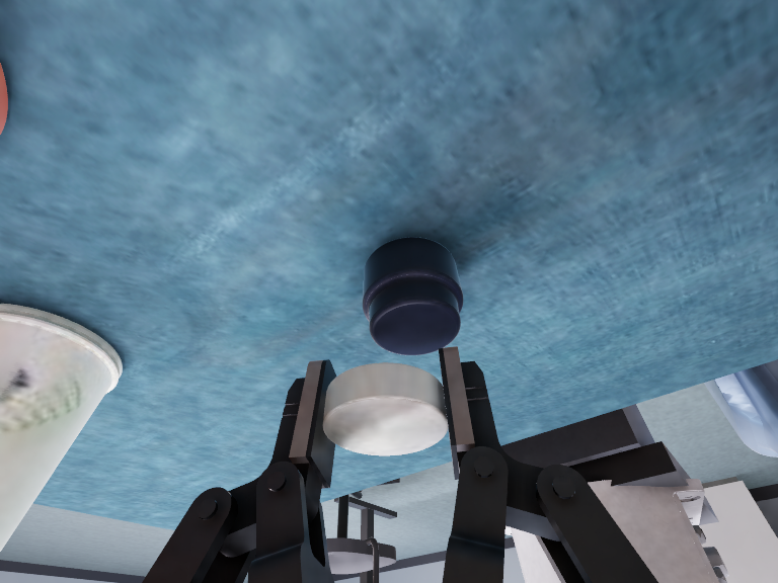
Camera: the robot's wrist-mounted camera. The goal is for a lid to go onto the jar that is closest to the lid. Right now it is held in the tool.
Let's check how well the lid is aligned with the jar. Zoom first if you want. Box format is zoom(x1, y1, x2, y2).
zoom(210, 240, 480, 510)
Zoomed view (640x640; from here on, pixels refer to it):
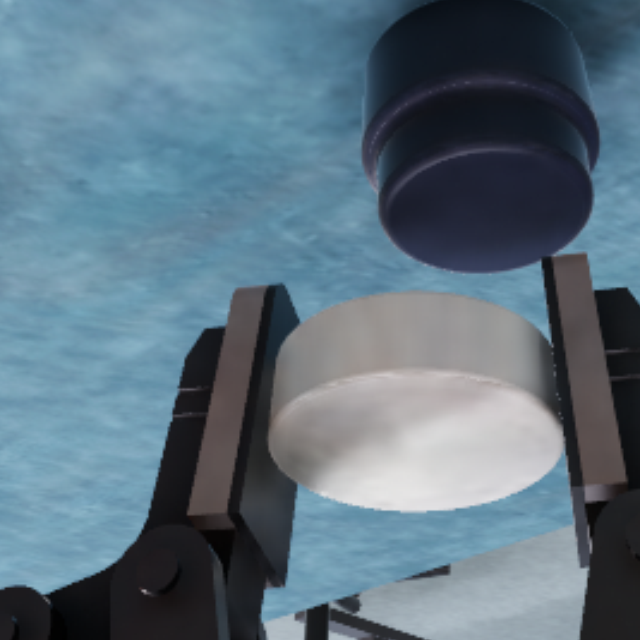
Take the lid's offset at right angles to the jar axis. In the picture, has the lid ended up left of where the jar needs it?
Yes
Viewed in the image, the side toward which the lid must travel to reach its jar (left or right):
Right
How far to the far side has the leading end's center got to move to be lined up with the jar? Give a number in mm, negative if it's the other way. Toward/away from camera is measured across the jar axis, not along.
-4
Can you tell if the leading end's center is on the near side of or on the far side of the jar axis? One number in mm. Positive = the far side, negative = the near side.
4
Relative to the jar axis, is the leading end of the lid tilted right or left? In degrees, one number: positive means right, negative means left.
1.3
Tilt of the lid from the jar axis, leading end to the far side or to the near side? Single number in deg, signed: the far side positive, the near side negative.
1.3
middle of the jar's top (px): (486, 216)
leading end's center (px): (416, 369)
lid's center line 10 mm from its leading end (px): (416, 434)
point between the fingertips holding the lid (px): (418, 334)
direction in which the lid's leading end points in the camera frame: [-0.01, -0.71, 0.71]
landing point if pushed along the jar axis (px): (412, 236)
